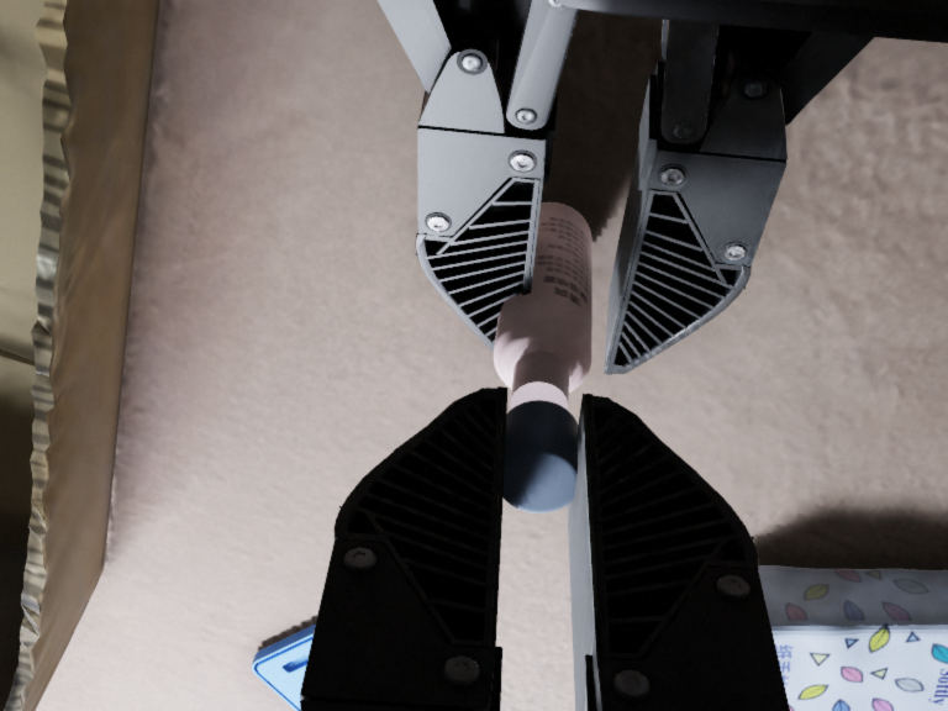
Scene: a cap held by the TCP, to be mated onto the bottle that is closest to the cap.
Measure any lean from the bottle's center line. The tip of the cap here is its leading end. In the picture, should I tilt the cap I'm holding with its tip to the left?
No

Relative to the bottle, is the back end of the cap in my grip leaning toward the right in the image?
Yes

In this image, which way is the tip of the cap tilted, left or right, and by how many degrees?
Left, 1.9 degrees

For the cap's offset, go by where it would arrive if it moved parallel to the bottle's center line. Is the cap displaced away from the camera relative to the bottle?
No

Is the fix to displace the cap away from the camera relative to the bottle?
Yes
